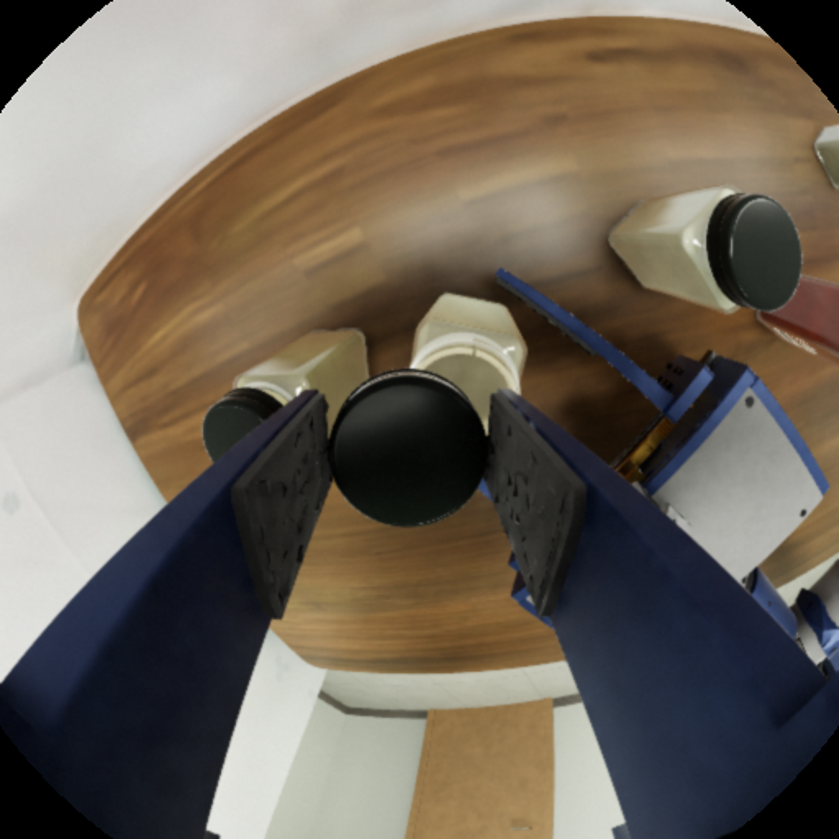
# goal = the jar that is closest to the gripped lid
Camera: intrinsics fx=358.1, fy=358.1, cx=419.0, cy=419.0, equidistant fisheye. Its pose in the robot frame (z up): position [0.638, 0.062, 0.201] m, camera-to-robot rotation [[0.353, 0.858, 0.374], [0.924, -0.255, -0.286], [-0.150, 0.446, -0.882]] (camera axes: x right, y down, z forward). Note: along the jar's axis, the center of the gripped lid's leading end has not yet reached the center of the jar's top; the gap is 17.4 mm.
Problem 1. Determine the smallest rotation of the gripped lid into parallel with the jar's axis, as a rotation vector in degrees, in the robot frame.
[15, 9, 0]
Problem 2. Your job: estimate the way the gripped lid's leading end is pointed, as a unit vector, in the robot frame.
[0.15, -0.26, -0.95]
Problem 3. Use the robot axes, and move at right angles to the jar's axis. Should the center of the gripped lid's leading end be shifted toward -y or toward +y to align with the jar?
+y
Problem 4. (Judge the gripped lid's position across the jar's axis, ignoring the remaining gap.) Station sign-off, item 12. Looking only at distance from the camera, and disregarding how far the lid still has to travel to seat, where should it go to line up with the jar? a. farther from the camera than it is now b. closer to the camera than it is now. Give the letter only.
b
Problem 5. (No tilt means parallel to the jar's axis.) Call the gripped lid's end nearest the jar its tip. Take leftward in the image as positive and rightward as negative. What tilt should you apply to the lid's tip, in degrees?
-8°
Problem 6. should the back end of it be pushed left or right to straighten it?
left
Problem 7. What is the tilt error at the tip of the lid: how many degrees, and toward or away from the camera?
16° away from the camera
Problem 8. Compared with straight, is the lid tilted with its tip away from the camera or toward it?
It's tilted with its tip away from the camera.
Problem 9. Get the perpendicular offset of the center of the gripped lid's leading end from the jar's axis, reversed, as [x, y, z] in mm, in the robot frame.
[-0.1, 14.7, 0.0]
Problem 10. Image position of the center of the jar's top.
x=461, y=402
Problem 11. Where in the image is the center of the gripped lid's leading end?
x=407, y=443
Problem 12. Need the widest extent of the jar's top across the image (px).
114 px
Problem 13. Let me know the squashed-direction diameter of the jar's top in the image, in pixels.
104 px
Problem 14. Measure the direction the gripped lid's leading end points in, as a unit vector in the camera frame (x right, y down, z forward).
[-0.05, -0.23, 0.97]
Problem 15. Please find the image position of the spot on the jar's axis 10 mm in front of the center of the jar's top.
x=459, y=417
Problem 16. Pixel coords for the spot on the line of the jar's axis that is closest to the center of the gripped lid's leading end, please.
x=458, y=429
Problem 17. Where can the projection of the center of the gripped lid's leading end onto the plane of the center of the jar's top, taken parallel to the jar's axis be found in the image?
x=417, y=415
